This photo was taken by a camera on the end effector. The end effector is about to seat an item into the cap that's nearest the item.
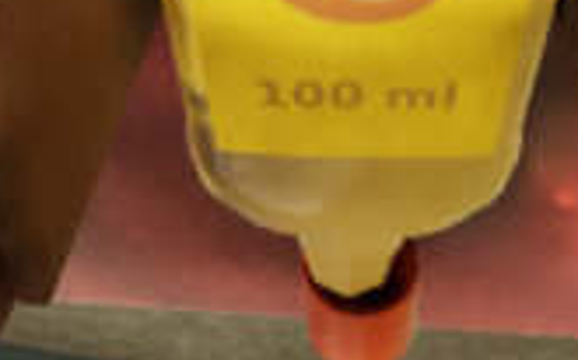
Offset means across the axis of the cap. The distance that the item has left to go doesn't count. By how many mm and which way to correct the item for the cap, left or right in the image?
2.0 mm right
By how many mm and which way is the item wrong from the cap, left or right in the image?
2.0 mm left
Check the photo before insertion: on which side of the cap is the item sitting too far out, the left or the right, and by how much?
The left, 2.0 mm
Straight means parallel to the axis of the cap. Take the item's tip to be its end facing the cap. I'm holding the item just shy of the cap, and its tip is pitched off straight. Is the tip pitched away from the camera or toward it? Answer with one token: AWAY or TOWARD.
AWAY
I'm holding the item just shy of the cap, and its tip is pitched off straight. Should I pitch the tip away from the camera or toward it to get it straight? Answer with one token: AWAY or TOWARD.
TOWARD
